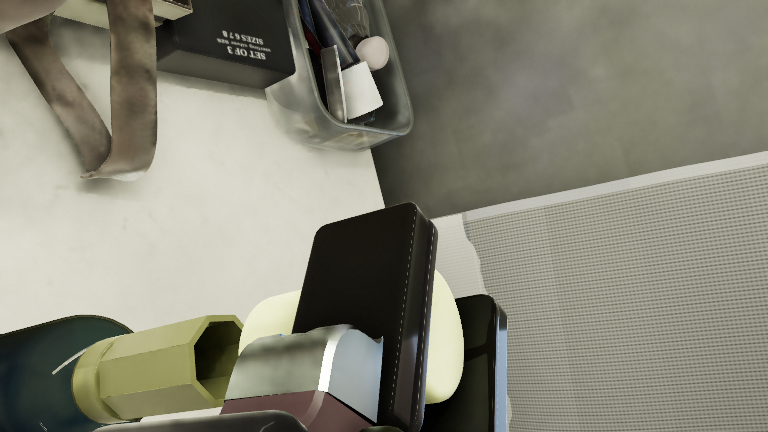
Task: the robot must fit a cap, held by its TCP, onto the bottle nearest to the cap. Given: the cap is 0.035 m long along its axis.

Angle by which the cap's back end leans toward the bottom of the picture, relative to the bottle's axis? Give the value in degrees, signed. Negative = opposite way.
-1
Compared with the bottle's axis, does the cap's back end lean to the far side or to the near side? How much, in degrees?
3 degrees to the far side
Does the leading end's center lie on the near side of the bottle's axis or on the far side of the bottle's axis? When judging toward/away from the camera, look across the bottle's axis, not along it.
Near side
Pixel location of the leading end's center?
[279, 358]
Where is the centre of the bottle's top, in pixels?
[225, 359]
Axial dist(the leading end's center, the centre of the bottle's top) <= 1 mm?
No
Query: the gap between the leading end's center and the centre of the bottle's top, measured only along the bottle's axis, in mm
17.6
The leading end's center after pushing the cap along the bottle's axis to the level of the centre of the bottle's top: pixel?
[218, 368]
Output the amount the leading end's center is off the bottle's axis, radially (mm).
2.9
